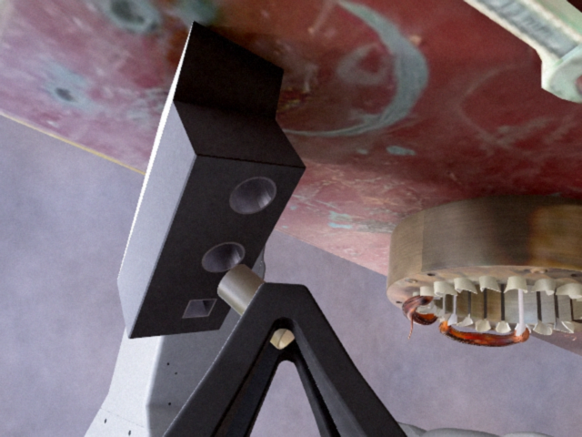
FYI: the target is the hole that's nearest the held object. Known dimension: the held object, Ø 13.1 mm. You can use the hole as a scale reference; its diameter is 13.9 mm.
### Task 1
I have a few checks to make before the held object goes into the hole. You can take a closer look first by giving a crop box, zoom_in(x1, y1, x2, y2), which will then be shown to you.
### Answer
zoom_in(190, 200, 310, 320)
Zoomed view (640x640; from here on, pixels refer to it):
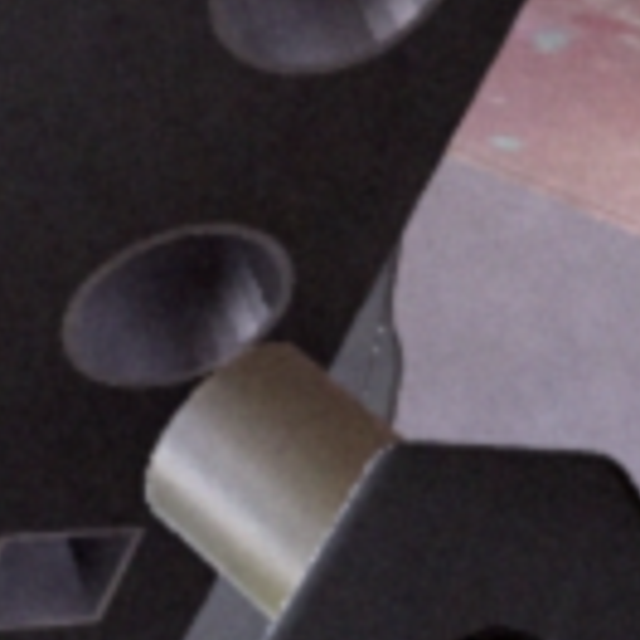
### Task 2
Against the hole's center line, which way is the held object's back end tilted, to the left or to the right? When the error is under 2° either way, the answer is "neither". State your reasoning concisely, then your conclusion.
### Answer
Leading end at [224, 427]
10 mm back along its center line: [337, 526]
If it were straight, that would be at [275, 557]
The difference has a component of 69.3 px to the right
At about 16.88 px/mm, that's 69.3 / 16.88 = 4.1 mm
Its back end leans asin(4.1 / 10) = 24° that way, so its leading end points to the left
Answer: right
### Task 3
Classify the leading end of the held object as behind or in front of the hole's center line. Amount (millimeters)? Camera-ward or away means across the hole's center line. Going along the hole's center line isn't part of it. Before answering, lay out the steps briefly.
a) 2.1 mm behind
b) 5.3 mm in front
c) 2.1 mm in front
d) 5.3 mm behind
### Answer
Leading end at [224, 427], hole at [179, 307]
Gap along the axis ≈ 11.6 mm
Pushed straight in, it lands at [170, 290]
Its miss has a component of 20.0 px toward the viewer
Scale that way ≈ 9.43 px/mm
Offset = 20.0 / 9.43 = 2.1 mm
Answer: c
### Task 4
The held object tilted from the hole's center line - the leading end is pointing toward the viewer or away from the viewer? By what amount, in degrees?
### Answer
toward, 6°
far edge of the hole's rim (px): [202, 366]
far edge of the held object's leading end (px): [239, 476]
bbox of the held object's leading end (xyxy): [144, 339, 301, 514]
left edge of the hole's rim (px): [78, 348]
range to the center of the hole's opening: 16.6 cm
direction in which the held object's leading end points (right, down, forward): [-0.73, -0.53, 0.42]
